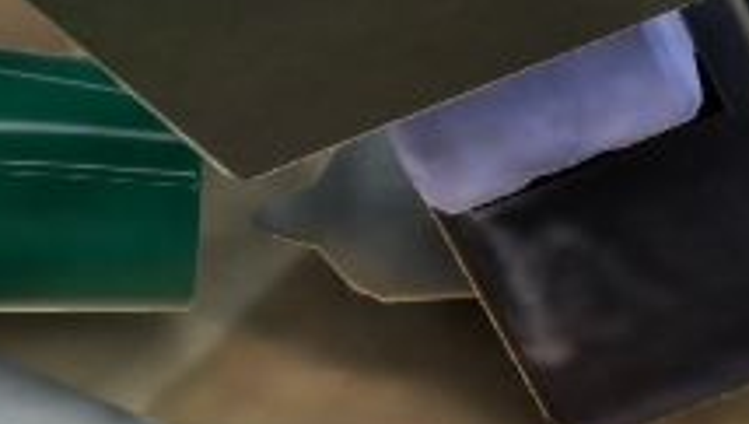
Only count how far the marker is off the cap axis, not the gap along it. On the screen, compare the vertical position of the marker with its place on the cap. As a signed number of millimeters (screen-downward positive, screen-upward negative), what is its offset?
+1.7 mm
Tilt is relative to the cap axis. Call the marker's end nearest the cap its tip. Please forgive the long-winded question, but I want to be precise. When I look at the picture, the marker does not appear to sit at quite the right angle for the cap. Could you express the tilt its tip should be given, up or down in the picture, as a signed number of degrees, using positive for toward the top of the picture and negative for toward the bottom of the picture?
+7.1°
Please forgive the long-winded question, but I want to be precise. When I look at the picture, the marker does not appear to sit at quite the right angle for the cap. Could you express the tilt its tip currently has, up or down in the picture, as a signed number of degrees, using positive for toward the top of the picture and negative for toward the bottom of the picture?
-7.1°
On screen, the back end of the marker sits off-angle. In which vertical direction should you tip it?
Down
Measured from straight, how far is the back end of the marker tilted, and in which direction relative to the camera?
4.3°, toward the camera
